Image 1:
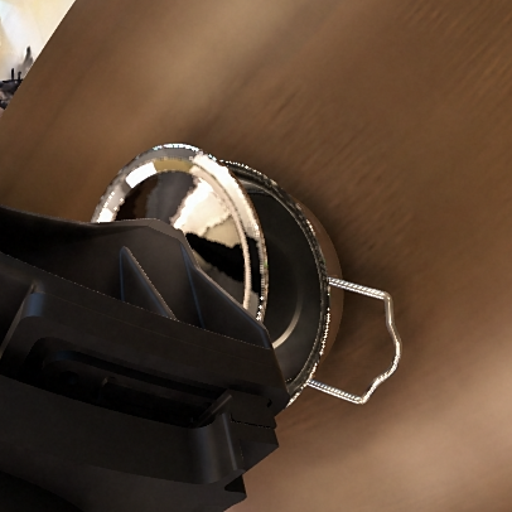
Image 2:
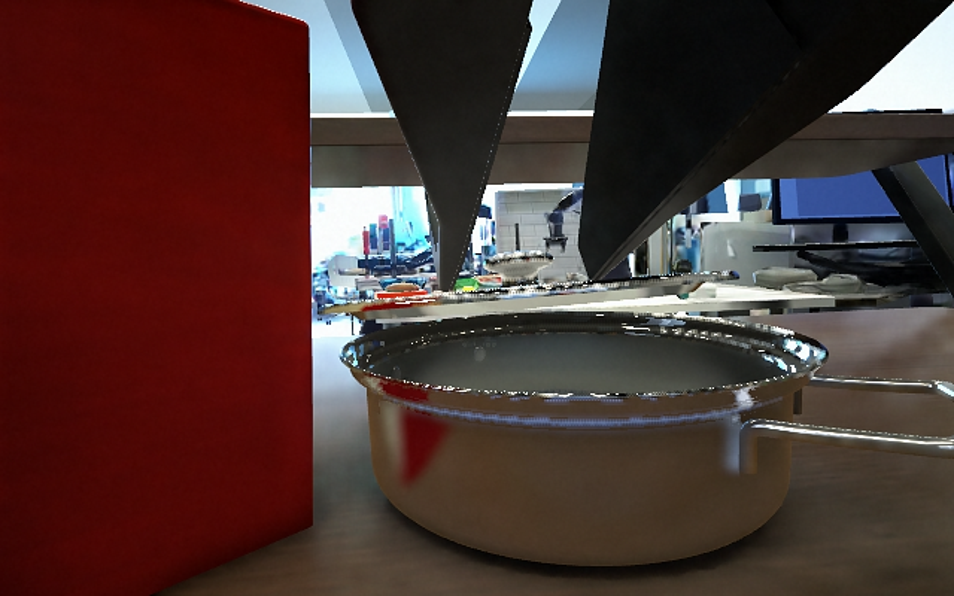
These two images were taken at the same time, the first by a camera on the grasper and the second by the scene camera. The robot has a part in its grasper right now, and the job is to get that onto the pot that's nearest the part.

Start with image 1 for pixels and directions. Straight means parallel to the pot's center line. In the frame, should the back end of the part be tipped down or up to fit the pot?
down
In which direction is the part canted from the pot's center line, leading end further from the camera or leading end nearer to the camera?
nearer
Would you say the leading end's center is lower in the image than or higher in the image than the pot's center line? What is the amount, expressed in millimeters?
higher, 8.7 mm
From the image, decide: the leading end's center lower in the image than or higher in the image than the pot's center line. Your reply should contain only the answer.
higher
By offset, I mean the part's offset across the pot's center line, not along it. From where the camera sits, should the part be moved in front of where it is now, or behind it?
in front
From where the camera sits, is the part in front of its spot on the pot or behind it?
behind
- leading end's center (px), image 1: (160, 277)
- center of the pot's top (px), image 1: (199, 297)
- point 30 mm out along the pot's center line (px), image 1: (138, 304)
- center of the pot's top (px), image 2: (564, 335)
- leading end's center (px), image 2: (521, 304)
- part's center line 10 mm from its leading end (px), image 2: (518, 265)
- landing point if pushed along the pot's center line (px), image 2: (522, 329)
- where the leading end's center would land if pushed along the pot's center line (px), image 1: (171, 276)
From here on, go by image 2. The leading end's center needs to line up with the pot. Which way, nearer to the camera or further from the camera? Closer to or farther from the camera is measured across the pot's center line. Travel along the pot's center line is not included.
nearer
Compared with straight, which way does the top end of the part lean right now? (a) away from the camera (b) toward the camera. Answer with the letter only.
a
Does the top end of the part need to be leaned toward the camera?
Yes
